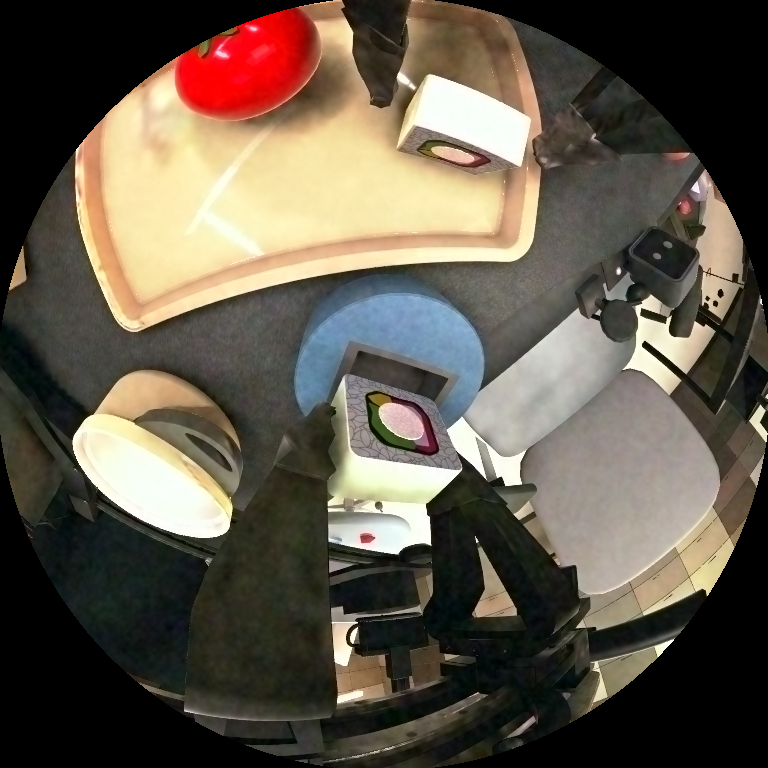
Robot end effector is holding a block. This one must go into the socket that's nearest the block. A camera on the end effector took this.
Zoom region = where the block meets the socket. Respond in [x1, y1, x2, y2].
[220, 280, 500, 560]
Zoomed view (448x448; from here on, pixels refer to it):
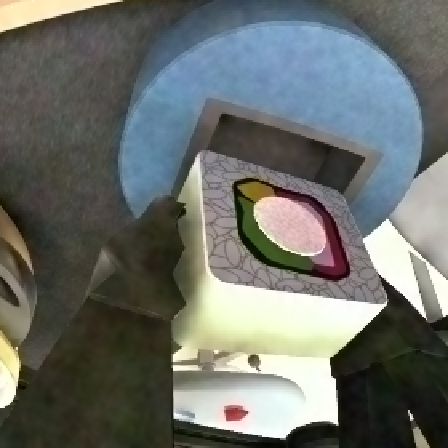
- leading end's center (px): (255, 203)
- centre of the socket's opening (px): (278, 175)
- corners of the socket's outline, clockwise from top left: (222, 111), (367, 155), (322, 224), (188, 195)
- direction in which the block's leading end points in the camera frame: [-0.15, -0.59, 0.79]
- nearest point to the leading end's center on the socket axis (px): (289, 211)
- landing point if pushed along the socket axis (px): (247, 166)

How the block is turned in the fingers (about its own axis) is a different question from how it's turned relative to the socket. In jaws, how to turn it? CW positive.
+5°

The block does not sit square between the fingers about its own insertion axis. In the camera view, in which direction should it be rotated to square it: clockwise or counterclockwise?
Clockwise

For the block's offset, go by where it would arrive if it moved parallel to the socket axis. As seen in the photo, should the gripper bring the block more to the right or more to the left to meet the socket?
It should bring it more to the right.

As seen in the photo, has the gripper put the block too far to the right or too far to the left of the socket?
It has put it too far to the left.

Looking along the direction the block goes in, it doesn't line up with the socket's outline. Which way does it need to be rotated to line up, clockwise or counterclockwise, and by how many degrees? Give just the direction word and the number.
counterclockwise 2

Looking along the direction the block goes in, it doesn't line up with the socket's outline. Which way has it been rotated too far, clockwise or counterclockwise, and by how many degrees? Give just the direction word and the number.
clockwise 2

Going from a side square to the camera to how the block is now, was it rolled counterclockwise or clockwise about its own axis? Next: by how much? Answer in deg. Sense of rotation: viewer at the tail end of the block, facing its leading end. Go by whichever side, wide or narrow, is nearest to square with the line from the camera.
34° clockwise

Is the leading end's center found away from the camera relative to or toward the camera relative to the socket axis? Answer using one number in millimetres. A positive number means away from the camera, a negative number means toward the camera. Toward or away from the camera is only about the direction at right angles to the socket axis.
-5.4

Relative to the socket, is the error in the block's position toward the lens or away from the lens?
Toward the lens
